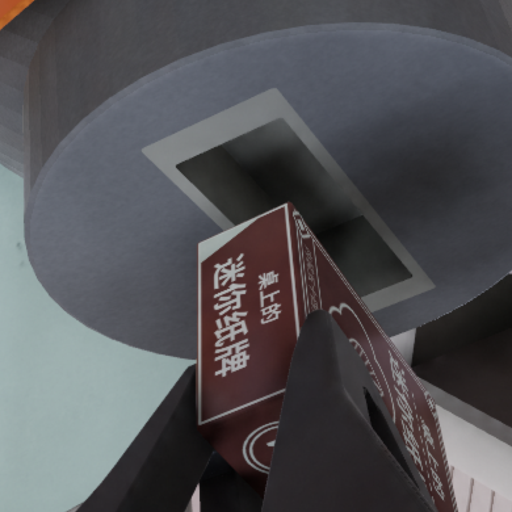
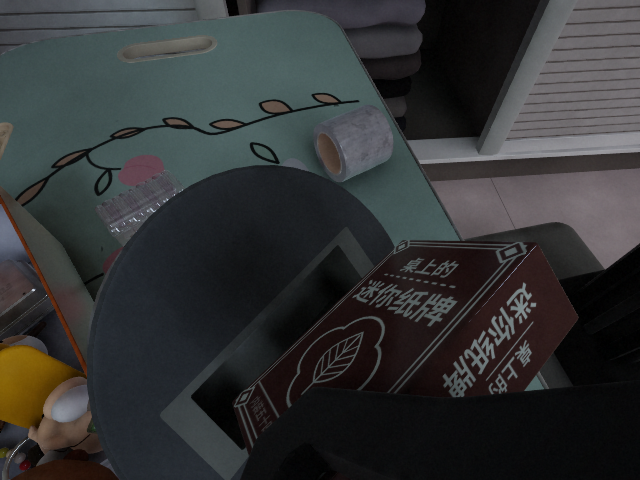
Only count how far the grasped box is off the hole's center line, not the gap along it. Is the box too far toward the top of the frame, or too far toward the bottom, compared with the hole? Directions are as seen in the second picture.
Too far toward the top

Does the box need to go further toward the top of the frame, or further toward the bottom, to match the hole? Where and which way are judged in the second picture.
Further toward the bottom

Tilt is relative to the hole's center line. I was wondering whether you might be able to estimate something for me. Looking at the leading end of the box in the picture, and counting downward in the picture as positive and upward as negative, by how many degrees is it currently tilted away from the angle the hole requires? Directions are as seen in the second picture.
-11°

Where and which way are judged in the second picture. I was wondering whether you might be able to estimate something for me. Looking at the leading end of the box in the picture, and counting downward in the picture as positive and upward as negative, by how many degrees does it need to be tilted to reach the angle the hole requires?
+11°

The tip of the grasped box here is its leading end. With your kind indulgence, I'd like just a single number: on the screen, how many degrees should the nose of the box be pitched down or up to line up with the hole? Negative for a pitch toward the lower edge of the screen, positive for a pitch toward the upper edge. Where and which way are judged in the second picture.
-11°

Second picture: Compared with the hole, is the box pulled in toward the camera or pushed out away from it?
Pushed out

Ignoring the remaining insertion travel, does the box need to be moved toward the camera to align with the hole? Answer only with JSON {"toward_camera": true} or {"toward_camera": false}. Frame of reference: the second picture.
{"toward_camera": true}

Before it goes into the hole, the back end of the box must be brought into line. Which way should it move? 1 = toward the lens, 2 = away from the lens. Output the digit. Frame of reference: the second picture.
2
